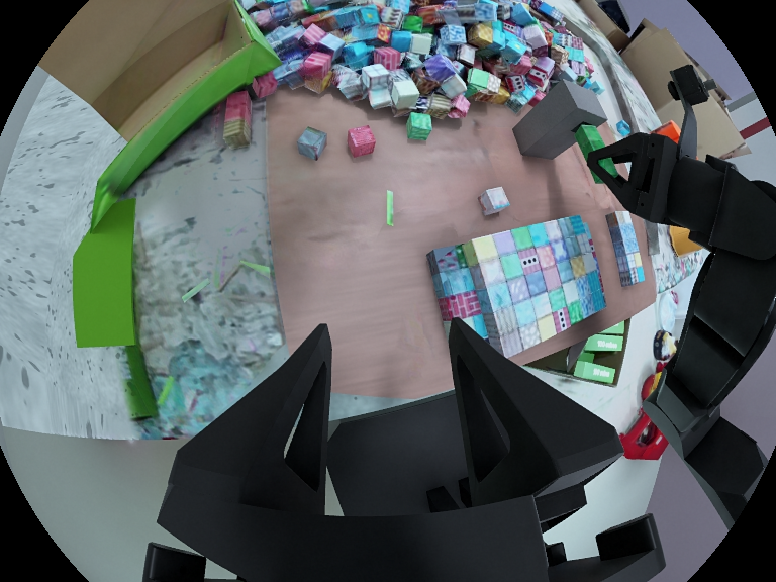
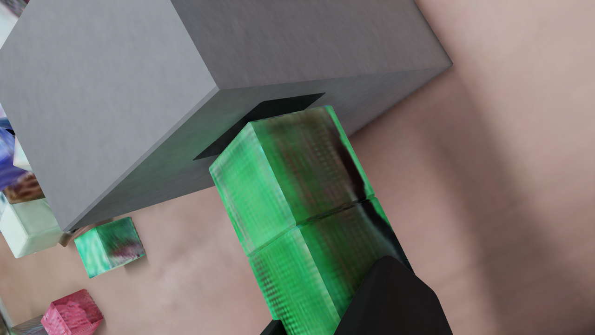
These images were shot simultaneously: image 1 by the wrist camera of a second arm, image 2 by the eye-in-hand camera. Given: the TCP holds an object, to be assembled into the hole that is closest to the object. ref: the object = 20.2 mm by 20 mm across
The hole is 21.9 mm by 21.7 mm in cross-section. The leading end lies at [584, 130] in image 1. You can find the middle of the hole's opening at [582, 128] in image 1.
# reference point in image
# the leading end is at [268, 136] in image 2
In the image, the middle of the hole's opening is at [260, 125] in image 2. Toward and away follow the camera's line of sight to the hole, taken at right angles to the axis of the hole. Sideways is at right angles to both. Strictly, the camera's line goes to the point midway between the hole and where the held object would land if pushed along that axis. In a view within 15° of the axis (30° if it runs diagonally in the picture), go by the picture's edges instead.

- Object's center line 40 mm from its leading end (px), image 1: [599, 162]
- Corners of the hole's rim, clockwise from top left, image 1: [570, 131], [583, 121], [595, 125], [582, 135]
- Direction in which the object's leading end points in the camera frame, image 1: [-0.14, -0.98, 0.16]
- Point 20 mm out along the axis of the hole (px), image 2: [308, 213]
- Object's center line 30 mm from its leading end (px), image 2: [333, 276]
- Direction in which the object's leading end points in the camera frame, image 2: [-0.42, -0.89, 0.20]
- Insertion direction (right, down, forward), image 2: [-0.48, -0.87, 0.14]
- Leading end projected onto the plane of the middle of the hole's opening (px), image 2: [261, 124]
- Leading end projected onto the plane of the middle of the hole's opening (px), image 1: [583, 128]
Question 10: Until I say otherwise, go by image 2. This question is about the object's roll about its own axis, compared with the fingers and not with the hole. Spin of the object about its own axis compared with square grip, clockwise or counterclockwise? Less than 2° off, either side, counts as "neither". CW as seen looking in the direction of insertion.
Counterclockwise
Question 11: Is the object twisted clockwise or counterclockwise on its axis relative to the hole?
Counterclockwise
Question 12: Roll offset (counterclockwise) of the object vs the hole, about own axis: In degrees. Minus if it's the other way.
17
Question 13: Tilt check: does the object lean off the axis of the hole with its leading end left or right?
Right
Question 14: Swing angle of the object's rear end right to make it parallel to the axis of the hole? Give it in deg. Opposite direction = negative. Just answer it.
4
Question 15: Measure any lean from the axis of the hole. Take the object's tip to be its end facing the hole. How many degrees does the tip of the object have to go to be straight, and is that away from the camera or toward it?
4°, toward the camera
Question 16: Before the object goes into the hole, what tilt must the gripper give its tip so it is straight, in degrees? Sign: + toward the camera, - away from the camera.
+4°
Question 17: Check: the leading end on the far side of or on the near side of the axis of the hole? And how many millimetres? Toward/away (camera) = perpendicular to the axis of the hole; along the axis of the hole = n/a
Near side, 0.9 mm
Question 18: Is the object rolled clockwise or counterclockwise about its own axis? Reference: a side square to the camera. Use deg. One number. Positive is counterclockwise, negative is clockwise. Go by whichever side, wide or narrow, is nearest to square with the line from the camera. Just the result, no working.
-36
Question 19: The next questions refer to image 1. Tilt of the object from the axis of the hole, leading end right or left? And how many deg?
Left, 4°
